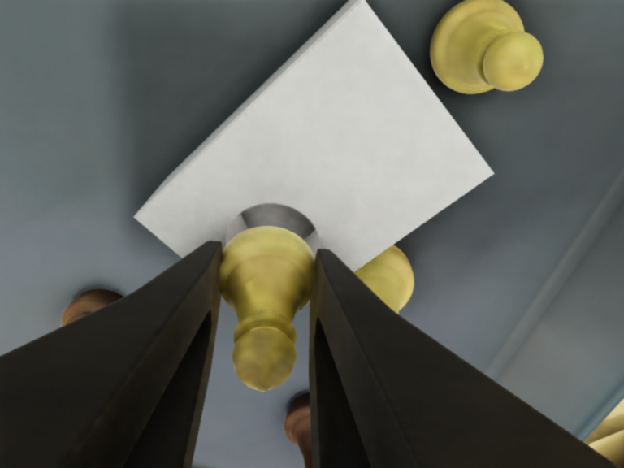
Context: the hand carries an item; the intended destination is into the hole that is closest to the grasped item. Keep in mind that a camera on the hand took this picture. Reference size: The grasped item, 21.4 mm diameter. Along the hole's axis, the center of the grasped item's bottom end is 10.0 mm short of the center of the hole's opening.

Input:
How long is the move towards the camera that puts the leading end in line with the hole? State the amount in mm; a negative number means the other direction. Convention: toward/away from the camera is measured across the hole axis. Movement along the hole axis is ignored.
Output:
-0.4
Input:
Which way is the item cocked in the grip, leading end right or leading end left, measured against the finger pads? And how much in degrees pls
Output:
left, 1 degree
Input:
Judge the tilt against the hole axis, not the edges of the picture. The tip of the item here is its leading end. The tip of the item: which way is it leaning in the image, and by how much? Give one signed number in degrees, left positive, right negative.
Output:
6°
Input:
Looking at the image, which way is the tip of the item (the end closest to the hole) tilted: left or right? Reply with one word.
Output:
left
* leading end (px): (267, 267)
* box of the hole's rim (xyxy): [225, 203, 320, 285]
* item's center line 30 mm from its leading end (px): (263, 368)
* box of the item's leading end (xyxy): [218, 224, 315, 305]
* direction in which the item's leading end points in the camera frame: [-0.06, -0.49, 0.87]
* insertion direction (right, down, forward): [0.03, -0.48, 0.88]
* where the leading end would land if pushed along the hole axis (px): (272, 244)
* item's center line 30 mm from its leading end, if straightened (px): (245, 367)
